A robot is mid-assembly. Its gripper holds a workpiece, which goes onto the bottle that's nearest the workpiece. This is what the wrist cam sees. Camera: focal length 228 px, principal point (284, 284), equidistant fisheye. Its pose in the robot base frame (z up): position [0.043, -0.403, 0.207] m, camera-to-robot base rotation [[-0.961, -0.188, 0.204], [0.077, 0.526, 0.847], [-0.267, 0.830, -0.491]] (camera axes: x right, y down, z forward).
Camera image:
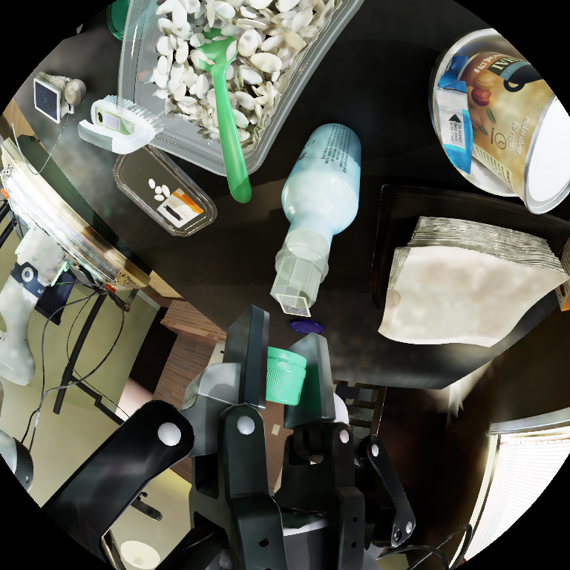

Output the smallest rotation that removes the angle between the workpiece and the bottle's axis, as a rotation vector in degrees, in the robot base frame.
[0, 4, 0]
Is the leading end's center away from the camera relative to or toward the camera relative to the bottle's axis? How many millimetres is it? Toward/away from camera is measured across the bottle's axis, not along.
2 mm away
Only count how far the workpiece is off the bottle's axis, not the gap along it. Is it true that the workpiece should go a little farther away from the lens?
No
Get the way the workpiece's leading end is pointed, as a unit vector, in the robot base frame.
[0.06, -0.01, -1.00]
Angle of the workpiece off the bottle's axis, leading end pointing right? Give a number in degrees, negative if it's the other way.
-4
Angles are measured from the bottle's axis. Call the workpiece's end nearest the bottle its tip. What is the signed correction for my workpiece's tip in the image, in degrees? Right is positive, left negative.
4°
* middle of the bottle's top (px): (292, 297)
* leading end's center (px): (276, 355)
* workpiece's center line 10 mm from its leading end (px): (270, 379)
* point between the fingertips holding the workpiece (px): (277, 333)
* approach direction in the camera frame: [0.27, -0.83, 0.49]
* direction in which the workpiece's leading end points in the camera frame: [0.20, -0.84, 0.50]
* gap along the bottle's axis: 26 mm
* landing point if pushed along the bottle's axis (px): (292, 299)
